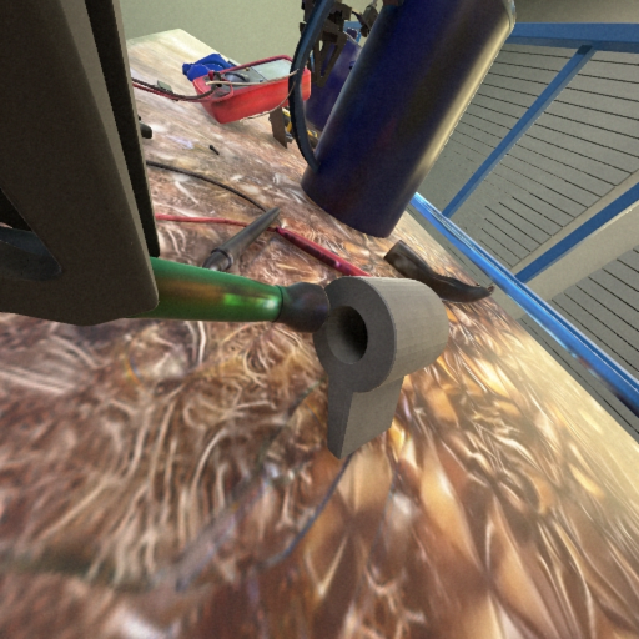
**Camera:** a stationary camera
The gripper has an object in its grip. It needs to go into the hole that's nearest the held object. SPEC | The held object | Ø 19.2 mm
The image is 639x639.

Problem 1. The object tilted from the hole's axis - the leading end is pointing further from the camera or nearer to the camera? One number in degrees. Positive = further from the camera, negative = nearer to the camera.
1.5
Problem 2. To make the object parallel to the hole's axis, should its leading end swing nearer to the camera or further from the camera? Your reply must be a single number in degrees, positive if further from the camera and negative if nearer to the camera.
-1.5
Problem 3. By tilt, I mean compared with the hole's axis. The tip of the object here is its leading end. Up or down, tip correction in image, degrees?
Up 8.7°
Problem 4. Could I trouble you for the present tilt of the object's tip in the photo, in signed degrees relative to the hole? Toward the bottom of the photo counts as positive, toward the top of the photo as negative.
+8.7°
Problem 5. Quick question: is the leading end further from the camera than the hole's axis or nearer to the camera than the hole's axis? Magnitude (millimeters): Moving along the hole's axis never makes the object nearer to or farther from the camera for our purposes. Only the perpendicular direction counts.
further, 8.3 mm
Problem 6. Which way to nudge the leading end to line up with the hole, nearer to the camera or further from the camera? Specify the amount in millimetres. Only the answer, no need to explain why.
nearer, 8.3 mm
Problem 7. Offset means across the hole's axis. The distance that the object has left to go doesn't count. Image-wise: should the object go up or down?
Down
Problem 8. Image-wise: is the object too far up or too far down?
Too far up
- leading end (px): (319, 309)
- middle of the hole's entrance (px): (344, 334)
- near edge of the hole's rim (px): (367, 333)
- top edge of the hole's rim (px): (341, 305)
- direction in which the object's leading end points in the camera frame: [0.78, 0.07, 0.62]
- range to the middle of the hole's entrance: 8.3 cm
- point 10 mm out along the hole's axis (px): (324, 338)
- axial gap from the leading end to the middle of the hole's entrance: 4.4 mm
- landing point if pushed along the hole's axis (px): (327, 308)
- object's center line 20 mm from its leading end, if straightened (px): (272, 312)
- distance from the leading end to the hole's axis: 13.6 mm
